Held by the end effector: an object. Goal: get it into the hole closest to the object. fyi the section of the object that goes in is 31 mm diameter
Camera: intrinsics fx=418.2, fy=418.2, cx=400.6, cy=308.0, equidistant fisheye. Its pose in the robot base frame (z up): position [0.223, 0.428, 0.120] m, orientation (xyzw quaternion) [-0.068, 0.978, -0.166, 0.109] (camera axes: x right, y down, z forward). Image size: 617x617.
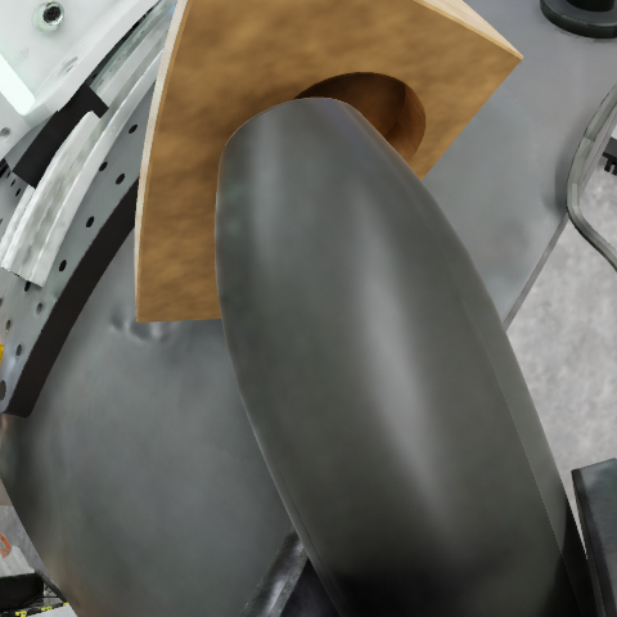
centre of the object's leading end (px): (290, 142)
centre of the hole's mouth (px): (348, 142)
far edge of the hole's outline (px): (362, 192)
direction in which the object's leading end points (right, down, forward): [-0.37, -0.92, 0.12]
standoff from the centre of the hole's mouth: 4.5 mm
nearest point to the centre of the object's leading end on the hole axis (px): (354, 157)
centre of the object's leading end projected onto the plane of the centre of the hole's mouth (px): (286, 126)
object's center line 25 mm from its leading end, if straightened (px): (326, 260)
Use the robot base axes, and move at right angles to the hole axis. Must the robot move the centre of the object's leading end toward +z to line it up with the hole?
no
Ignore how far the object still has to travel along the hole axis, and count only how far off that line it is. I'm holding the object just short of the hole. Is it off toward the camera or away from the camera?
It's off toward the camera.
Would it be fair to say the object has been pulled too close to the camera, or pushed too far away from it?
pulled
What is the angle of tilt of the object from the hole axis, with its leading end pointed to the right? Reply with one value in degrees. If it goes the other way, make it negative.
-1
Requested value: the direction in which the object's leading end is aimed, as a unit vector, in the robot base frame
[0.47, -0.84, 0.28]
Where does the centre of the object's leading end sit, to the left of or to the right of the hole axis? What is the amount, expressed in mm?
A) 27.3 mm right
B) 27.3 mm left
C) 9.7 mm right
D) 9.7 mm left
D
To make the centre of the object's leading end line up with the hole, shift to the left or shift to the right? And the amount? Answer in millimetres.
9.7 mm right
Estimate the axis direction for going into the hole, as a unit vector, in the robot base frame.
[0.50, -0.87, 0.00]
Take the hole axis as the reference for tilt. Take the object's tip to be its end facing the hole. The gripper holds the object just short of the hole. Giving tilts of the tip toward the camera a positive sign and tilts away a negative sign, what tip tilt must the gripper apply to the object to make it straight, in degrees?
-16°
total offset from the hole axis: 13.3 mm
